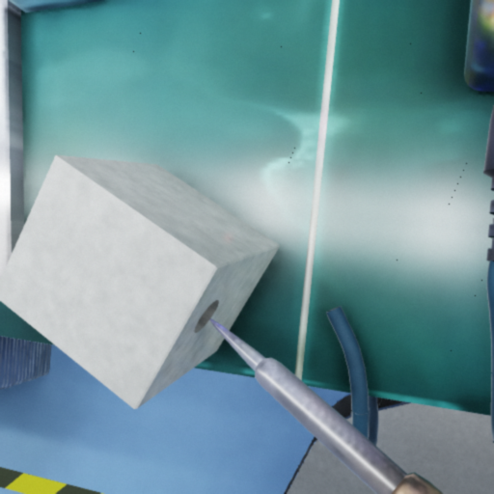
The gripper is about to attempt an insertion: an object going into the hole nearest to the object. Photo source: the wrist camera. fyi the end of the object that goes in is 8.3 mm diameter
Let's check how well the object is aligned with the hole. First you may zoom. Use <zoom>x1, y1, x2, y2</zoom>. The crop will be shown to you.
<zoom>170, 260, 290, 380</zoom>
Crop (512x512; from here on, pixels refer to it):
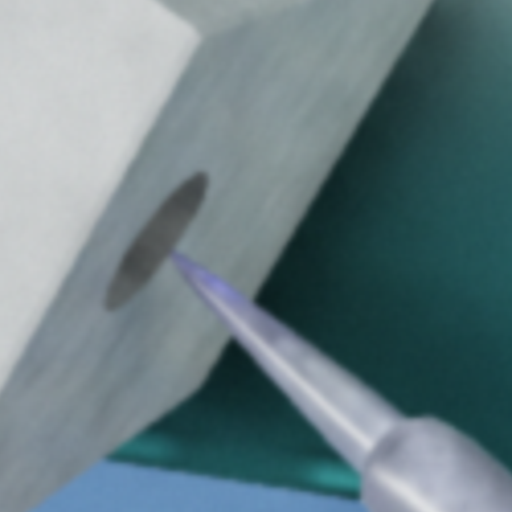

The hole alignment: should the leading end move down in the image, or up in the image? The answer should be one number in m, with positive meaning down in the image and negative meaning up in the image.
0.000

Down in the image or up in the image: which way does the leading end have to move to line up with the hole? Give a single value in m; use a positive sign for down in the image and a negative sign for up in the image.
0.000

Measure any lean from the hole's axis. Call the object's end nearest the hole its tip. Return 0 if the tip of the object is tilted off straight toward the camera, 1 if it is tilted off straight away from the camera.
1

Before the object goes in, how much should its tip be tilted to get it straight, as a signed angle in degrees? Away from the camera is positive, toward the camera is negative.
-14°

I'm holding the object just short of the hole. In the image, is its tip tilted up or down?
Up

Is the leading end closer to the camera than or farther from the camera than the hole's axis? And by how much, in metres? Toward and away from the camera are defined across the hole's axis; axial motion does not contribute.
0.000 m
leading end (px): (172, 253)
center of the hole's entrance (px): (157, 241)
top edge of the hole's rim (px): (206, 172)
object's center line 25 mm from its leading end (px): (433, 490)
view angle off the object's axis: 64 deg
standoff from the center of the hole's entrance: 0.001 m
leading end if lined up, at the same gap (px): (172, 252)
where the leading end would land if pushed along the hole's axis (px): (156, 242)
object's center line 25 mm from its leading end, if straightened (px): (469, 470)
